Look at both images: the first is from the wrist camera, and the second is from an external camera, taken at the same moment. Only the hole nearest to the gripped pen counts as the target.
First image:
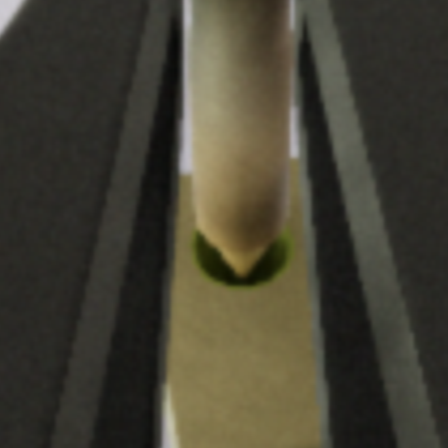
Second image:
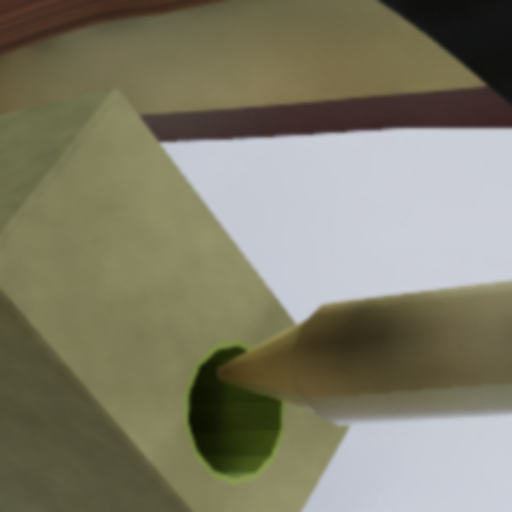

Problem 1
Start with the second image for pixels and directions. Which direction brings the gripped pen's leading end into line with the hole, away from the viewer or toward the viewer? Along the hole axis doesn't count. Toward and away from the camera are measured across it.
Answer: away
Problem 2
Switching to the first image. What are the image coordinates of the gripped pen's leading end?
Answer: (241, 272)
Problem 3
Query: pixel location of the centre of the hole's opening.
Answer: (242, 246)
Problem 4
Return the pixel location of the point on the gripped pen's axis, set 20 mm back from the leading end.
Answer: (241, 181)
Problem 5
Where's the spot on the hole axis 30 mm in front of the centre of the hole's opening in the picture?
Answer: (241, 95)
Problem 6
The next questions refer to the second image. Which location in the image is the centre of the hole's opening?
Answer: (236, 411)
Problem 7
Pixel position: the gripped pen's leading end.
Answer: (221, 373)
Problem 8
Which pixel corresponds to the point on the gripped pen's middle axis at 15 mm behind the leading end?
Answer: (356, 361)
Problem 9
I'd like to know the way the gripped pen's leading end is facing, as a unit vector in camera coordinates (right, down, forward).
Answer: [-0.74, 0.10, 0.67]
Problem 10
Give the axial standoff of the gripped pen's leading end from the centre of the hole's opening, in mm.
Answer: 0.7
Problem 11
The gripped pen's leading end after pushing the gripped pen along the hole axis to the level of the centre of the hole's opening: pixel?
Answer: (215, 374)
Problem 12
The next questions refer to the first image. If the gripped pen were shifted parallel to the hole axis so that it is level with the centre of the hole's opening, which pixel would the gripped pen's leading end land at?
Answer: (241, 275)
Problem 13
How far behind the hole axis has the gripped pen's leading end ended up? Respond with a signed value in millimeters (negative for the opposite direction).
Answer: -3.9
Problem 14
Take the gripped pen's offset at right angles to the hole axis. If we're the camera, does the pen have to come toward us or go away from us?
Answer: away from us
